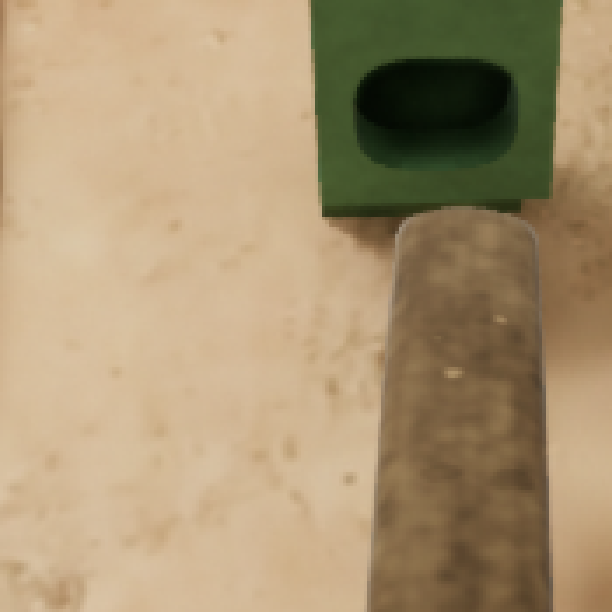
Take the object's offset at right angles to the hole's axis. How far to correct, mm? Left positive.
2.2 mm

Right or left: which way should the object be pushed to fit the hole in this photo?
It should be pushed to the left.

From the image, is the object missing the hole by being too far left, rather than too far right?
No

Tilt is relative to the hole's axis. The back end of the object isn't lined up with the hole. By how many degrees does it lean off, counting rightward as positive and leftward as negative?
-5.7°

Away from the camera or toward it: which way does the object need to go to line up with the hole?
toward

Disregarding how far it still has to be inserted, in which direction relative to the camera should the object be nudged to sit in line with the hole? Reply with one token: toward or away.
toward

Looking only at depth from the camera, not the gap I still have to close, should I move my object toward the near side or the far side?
Toward the near side.
